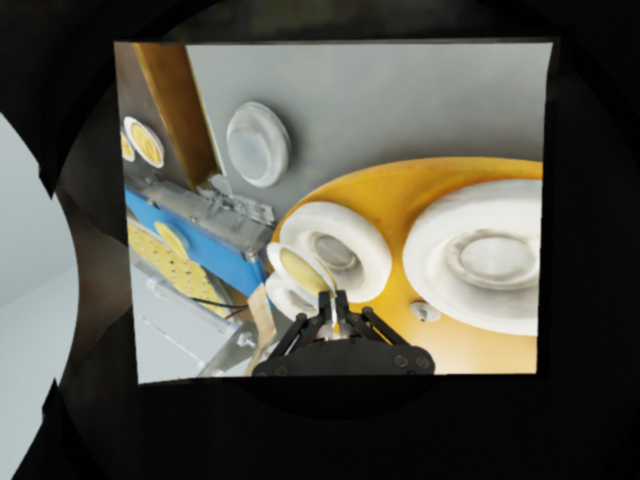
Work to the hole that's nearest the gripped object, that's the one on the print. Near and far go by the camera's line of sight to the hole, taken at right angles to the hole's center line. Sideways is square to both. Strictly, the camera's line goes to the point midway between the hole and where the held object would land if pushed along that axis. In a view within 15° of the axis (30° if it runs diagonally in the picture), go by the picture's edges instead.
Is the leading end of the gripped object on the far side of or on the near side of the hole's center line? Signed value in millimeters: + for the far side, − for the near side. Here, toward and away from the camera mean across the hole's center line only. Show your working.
Leading end at [311, 266], hole at [327, 263]
Gap along the axis ≈ 13.6 mm
Pushed straight in, it lands at [319, 256]
Its miss has a component of 1.1 px to the near side
Scale that way ≈ 0.66 px/mm
Offset = 1.1 / 0.66 = 1.7 mm
Answer: -1.7

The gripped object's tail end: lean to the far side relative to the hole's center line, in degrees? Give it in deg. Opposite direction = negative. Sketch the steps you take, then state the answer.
If it were straight, the gripped object would be seen about 58° from end-on
It's seen about 67° from end-on
Its tail end leans 67 - 58 = 9° to the far side, so its leading end points to the near side
Answer: 9

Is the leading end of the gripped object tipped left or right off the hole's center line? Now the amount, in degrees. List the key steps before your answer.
Leading end at [311, 266]
10 mm back along its center line: [303, 275]
If it were straight, that would be at [304, 275]
The difference has a component of 1.1 px left
At about 1.22 px/mm, that's 1.1 / 1.22 = 0.9 mm
Its tail end leans asin(0.9 / 10) = 5° that way, so its leading end points right
Answer: 5 degrees right

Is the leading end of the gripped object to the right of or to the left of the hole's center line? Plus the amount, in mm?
9.5 mm left

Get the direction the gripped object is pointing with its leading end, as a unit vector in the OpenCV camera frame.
[0.61, -0.62, 0.49]

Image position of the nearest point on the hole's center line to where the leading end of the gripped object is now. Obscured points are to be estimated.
[319, 274]
